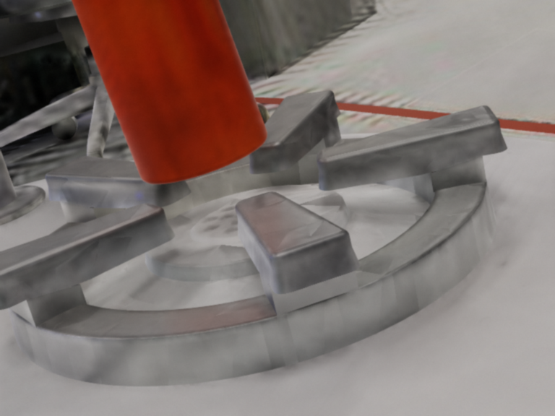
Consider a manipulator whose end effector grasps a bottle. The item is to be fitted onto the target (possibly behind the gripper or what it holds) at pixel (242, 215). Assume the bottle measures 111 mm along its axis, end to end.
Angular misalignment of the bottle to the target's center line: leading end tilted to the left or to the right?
right
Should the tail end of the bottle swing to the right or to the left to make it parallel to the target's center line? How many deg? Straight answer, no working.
right, 5°
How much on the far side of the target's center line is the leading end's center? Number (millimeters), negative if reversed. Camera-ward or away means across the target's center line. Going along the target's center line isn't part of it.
1
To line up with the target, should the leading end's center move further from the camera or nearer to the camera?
nearer
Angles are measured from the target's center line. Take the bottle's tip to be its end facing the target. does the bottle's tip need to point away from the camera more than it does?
yes
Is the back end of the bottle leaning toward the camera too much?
No
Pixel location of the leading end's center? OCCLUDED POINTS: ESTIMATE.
[205, 158]
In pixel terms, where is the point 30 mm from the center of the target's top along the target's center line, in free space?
[215, 110]
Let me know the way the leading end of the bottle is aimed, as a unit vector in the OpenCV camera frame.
[0.31, 0.90, 0.29]
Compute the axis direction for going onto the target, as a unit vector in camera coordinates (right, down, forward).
[0.22, 0.92, 0.33]
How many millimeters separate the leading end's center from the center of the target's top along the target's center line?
18 mm
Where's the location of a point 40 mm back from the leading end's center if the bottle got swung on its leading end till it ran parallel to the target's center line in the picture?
[166, 11]
